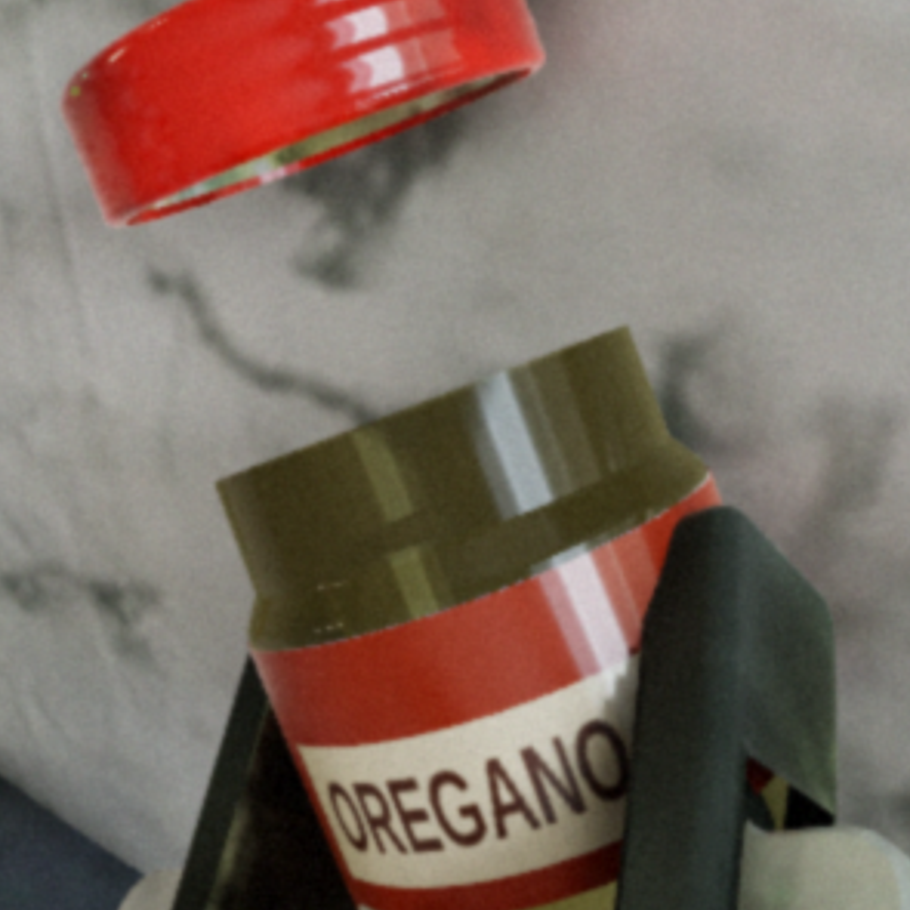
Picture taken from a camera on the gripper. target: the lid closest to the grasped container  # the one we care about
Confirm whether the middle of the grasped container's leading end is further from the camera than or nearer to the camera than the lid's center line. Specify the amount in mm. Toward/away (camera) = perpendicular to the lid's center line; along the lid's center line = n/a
Hard to tell from this view: somewhere between 13.0 mm nearer and 5.0 mm further. A closer look or another angle would help.
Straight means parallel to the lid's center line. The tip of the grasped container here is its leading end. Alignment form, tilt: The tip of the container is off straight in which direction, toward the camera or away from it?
The tip is off straight by 11.0° away from the camera.
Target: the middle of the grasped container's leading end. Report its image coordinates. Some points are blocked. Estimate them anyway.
[420, 404]
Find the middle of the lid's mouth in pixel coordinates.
[328, 146]
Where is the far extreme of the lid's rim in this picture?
[332, 158]
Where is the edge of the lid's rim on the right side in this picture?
[530, 71]
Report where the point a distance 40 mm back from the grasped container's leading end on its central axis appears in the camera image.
[569, 797]
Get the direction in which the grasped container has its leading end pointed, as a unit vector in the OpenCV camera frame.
[-0.35, -0.93, 0.13]
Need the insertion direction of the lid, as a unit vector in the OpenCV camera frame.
[-0.35, -0.93, -0.06]
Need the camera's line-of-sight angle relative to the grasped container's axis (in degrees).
89.0°
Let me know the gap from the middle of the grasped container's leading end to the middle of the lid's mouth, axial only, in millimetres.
25.1 mm
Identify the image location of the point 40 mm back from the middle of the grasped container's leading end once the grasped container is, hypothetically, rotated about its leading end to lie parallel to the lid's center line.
[557, 767]
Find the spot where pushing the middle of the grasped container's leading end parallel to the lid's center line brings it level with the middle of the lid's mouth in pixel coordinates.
[322, 145]
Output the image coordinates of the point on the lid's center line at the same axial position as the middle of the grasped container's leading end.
[422, 396]
